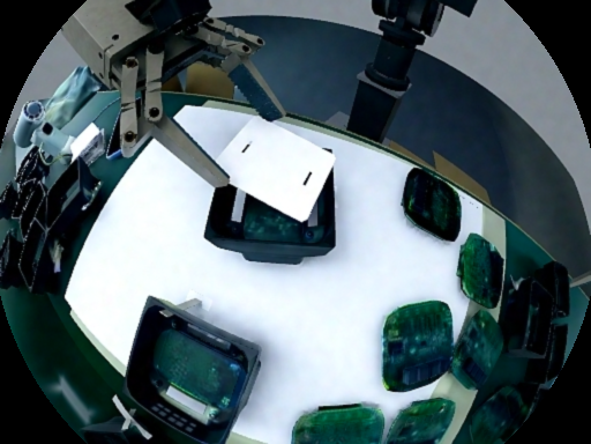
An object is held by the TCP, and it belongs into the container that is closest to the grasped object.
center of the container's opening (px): (273, 187)
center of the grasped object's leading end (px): (276, 162)
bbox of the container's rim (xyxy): [206, 146, 332, 244]
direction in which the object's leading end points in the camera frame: [-0.23, 0.30, 0.93]
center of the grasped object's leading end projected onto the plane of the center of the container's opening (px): (277, 170)

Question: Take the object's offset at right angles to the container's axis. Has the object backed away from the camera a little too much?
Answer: Yes

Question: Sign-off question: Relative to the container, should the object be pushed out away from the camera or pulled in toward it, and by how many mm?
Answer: In toward the camera, 15.4 mm

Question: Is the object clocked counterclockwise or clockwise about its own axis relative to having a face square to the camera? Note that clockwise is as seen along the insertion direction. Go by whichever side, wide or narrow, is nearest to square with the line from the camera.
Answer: clockwise

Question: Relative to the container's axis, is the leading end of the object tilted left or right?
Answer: left

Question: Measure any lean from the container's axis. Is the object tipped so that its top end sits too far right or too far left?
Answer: right

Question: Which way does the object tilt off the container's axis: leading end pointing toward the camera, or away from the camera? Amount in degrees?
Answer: away, 7°

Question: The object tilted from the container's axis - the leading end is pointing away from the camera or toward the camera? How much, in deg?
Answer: away, 7°

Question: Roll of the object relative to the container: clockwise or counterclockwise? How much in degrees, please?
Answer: clockwise, 22°

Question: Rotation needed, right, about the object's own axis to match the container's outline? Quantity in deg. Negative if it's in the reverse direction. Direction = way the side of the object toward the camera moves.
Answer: 22
